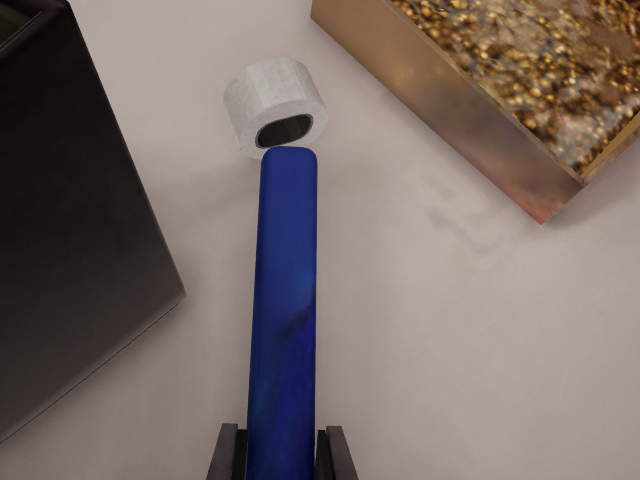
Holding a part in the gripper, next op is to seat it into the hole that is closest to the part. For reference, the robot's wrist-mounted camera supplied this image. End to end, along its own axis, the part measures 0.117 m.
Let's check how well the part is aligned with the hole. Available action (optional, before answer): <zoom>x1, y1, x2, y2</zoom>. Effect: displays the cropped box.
<zoom>130, 70, 460, 400</zoom>
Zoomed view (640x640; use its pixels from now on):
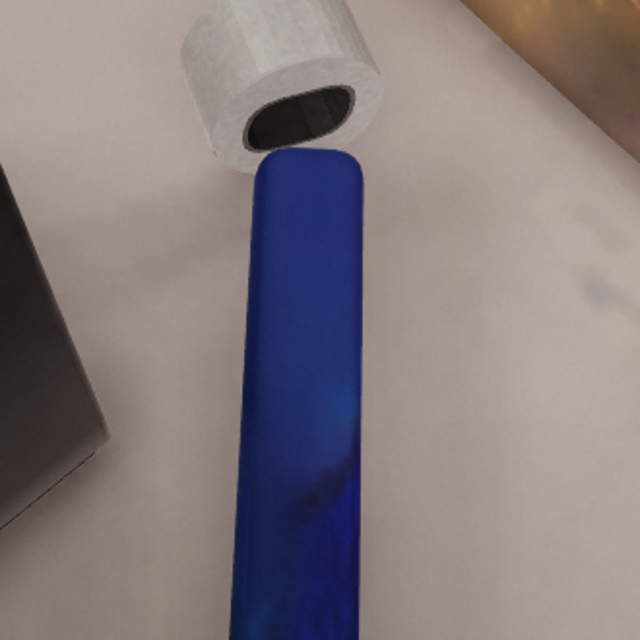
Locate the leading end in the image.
(309, 155)
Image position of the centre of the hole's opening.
(299, 119)
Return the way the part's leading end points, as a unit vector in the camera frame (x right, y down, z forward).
[0.01, -0.93, 0.36]
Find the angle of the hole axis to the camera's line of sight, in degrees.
58°
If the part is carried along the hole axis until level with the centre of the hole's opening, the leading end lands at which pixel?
(291, 112)
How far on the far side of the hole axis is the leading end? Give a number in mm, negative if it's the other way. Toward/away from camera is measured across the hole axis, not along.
-3.0
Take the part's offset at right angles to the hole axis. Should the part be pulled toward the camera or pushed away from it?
pushed
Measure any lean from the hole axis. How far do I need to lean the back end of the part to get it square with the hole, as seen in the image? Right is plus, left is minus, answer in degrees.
22°
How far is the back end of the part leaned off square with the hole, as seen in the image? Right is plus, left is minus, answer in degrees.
-22°
